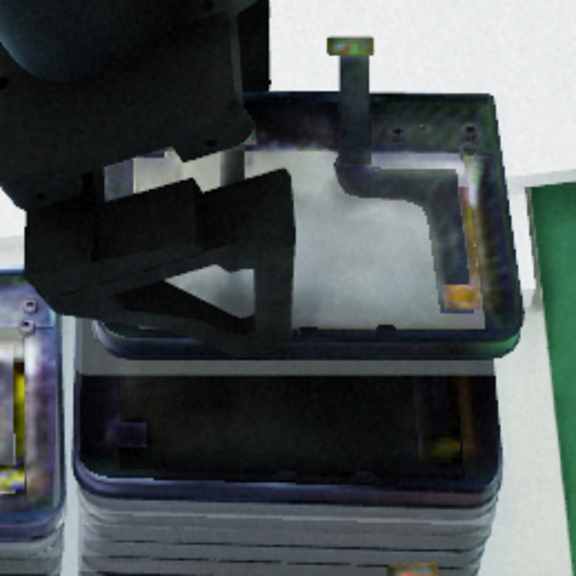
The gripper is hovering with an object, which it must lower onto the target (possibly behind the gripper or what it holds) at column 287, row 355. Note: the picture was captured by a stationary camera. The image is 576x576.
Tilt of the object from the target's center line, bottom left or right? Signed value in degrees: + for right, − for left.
0.5
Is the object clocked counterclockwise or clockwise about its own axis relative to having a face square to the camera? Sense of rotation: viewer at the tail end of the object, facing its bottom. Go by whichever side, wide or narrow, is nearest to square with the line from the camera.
Counterclockwise
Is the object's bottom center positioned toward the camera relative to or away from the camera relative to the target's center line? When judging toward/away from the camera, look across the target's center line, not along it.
Away
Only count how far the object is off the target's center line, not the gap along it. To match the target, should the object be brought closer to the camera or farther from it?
Closer
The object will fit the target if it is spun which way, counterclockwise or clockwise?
clockwise
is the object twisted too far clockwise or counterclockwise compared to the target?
counterclockwise
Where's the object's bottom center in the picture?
(300, 230)
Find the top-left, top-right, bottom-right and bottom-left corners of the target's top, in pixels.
(77, 221), (484, 239), (508, 496), (71, 482)
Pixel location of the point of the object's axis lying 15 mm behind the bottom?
(305, 197)
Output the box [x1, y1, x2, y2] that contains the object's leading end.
[70, 93, 543, 375]
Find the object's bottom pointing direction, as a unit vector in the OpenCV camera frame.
[-0.09, 0.49, 0.87]
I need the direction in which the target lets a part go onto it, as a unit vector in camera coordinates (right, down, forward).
[-0.11, 0.51, 0.85]
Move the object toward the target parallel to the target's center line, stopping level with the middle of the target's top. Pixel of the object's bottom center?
(294, 263)
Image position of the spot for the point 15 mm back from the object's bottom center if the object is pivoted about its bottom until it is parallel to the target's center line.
(306, 196)
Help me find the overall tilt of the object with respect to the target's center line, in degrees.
1.4
